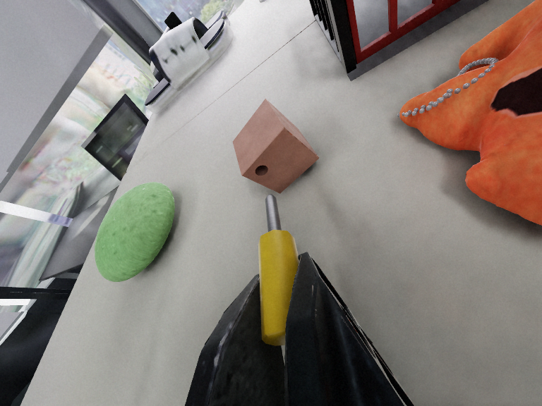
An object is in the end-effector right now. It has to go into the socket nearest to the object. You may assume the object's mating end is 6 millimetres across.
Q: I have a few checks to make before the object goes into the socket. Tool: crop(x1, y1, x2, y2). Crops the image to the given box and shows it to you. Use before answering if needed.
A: crop(240, 140, 360, 260)
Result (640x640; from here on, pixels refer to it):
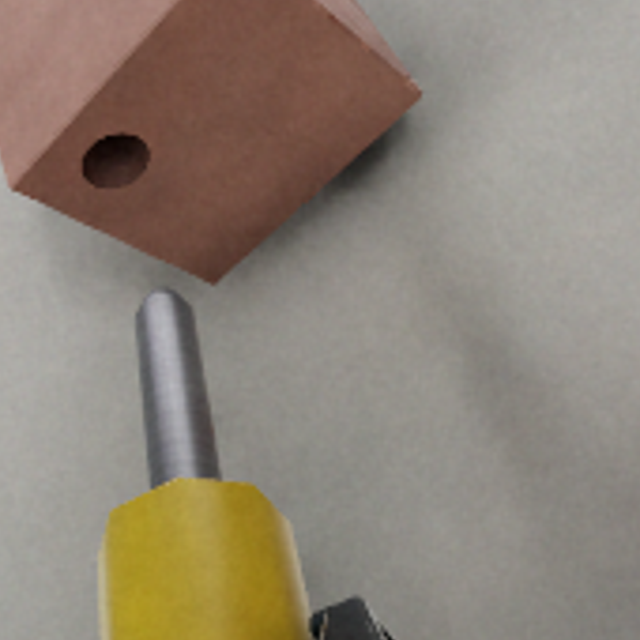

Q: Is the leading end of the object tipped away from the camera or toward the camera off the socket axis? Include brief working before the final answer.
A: If it were straight, the object would be seen about 51° from end-on
It's seen about 40° from end-on
Its back end leans 51 - 40 = 11° toward the camera, so its leading end points away from the camera
Answer: Away

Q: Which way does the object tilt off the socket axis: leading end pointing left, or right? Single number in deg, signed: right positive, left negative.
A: 8

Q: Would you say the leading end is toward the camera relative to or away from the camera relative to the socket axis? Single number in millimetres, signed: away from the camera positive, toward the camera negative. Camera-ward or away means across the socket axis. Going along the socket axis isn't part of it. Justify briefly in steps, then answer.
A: Leading end at x=162, y=300, socket at x=115, y=162
Gap along the axis ≈ 21.2 mm
Pushed straight in, it lands at x=111, y=163
Its miss has a component of 0.1 px away from the camera
Scale that way ≈ 6.66 px/mm
Offset = 0.1 / 6.66 = 0.0 mm
Answer: 0.0

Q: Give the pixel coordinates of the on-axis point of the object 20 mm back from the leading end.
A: x=181, y=452

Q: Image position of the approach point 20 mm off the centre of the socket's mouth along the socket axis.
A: x=164, y=289

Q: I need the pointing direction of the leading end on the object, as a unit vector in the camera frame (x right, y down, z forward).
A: [-0.08, -0.66, 0.74]

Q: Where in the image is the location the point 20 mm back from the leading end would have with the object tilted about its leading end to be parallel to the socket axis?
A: x=224, y=468
